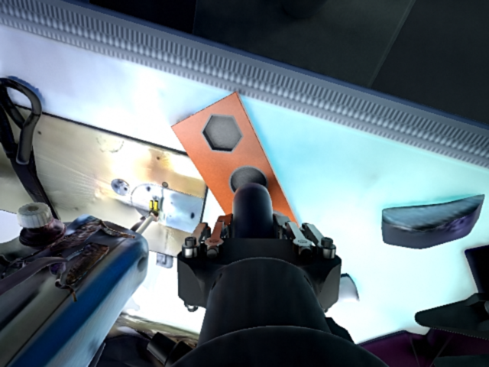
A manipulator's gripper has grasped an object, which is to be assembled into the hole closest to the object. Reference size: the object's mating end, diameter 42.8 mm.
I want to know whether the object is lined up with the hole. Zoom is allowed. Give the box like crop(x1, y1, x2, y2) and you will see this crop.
crop(190, 160, 310, 280)
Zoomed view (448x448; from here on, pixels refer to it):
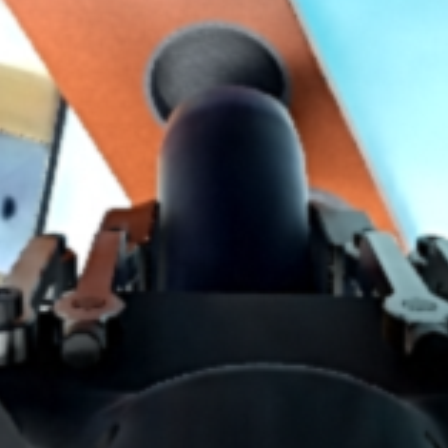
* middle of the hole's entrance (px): (216, 89)
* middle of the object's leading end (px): (229, 133)
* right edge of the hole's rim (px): (283, 102)
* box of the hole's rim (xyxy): [150, 27, 284, 147]
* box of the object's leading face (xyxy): [166, 83, 293, 179]
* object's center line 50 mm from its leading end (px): (234, 258)
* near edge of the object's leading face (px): (240, 83)
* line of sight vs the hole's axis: 28.6°
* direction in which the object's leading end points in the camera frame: [0.00, -0.61, 0.79]
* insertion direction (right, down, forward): [0.12, -0.47, 0.88]
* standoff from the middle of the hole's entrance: 11 mm
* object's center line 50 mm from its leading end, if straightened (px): (213, 233)
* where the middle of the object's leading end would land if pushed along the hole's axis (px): (232, 116)

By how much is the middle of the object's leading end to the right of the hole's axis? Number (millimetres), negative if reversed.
+7

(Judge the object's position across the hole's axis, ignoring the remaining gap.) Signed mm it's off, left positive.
-7 mm

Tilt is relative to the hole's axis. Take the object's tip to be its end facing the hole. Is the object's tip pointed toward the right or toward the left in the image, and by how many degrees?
Toward the left, 7.9°

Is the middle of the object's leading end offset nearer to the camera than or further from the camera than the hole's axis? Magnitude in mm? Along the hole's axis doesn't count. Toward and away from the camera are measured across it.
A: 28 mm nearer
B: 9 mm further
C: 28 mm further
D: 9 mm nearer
B

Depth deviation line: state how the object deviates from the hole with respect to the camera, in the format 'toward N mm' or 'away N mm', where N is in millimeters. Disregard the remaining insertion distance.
away 9 mm

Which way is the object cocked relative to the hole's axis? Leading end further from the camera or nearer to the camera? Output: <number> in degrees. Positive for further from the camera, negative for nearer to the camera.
-8.8

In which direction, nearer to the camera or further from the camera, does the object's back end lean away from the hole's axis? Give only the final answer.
further
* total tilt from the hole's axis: 11.8°
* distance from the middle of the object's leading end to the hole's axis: 11 mm
